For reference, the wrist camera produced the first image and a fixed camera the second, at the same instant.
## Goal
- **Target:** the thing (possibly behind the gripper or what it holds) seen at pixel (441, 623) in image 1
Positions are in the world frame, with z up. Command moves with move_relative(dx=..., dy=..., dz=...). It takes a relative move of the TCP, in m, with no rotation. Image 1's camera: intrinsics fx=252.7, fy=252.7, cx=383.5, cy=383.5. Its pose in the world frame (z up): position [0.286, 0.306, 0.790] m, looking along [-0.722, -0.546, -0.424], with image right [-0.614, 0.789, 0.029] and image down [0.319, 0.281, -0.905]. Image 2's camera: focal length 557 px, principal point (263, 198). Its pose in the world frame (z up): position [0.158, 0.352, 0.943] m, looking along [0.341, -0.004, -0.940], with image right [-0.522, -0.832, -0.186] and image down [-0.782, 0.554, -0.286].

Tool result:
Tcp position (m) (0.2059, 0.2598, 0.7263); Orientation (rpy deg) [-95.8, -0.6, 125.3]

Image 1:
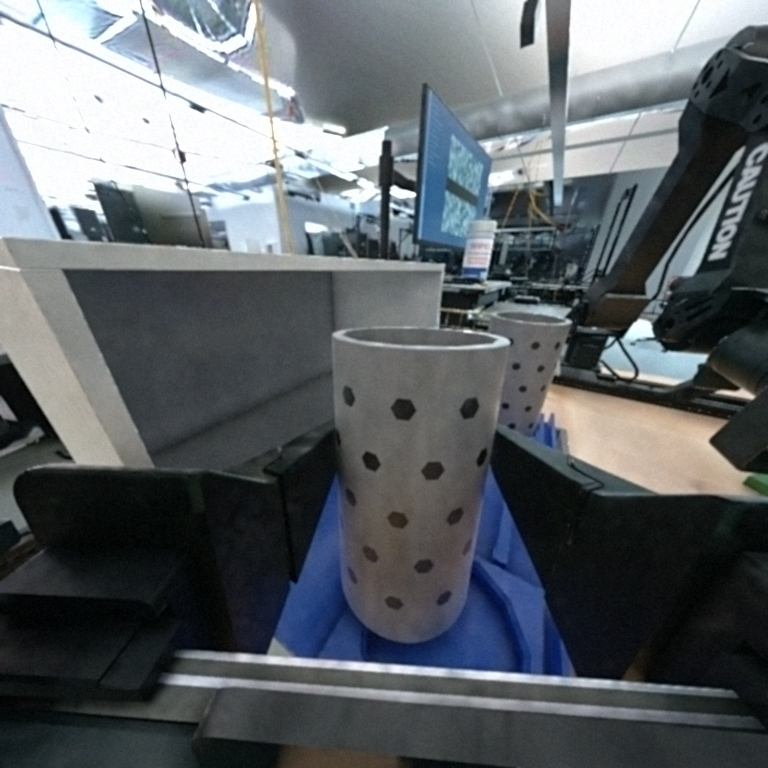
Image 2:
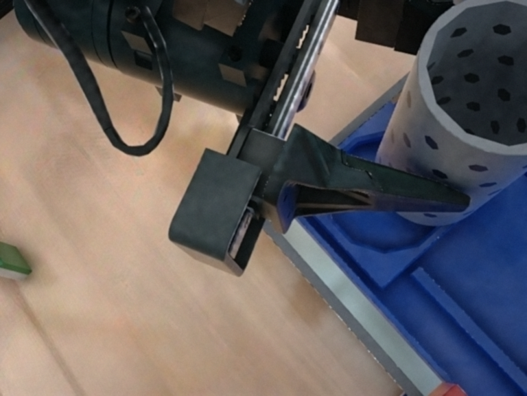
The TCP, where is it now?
(0.2059, 0.2598, 0.7263)
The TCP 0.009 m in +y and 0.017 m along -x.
move_relative(dx=-0.0170, dy=0.0090, dz=0.0000)
